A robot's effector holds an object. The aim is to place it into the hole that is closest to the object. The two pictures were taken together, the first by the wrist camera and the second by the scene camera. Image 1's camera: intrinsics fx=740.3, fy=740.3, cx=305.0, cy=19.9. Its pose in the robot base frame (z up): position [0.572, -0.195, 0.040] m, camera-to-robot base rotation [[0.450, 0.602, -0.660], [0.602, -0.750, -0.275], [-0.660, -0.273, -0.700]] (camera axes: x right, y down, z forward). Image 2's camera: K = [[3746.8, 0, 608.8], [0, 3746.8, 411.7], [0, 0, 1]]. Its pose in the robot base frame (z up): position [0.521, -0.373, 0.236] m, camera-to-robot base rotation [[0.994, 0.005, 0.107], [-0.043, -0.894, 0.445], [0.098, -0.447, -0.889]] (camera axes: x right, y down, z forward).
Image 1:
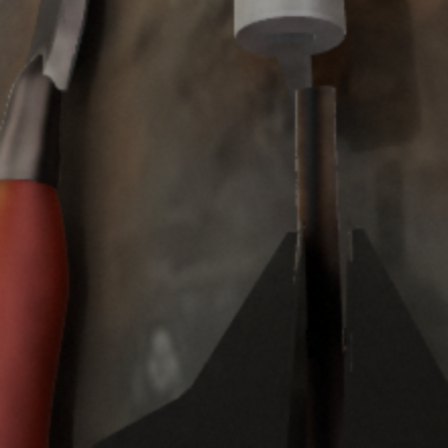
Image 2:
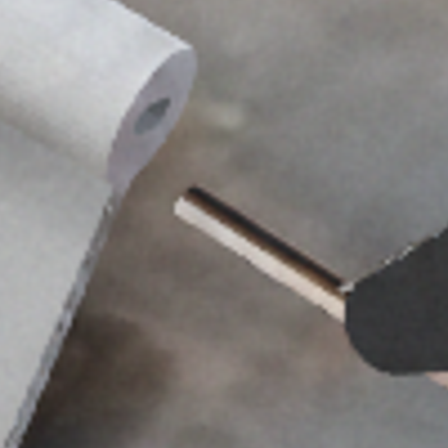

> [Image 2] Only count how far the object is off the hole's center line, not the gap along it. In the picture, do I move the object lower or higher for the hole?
Move it higher in the picture.
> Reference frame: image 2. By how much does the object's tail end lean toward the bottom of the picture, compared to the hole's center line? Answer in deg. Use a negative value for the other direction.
2
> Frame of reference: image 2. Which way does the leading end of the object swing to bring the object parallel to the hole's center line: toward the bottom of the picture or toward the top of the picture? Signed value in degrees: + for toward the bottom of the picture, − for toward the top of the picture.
2
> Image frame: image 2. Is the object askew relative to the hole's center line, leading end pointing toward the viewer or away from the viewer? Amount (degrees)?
0 degrees
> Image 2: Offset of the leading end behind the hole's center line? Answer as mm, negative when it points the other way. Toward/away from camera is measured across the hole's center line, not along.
5
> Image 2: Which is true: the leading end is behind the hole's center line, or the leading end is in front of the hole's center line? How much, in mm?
5 mm behind
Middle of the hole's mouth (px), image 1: (290, 38)
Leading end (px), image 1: (314, 88)
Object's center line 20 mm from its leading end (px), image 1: (321, 267)
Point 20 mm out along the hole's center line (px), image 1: (296, 219)
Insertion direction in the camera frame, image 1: [-0.04, -0.92, 0.39]
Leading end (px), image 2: (185, 196)
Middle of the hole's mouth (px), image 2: (151, 116)
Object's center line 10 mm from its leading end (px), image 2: (289, 262)
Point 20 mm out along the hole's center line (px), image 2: (366, 244)
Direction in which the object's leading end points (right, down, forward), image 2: [-0.84, -0.53, 0.15]
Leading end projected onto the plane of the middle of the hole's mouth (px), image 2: (140, 170)
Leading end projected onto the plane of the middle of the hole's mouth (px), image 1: (313, 54)
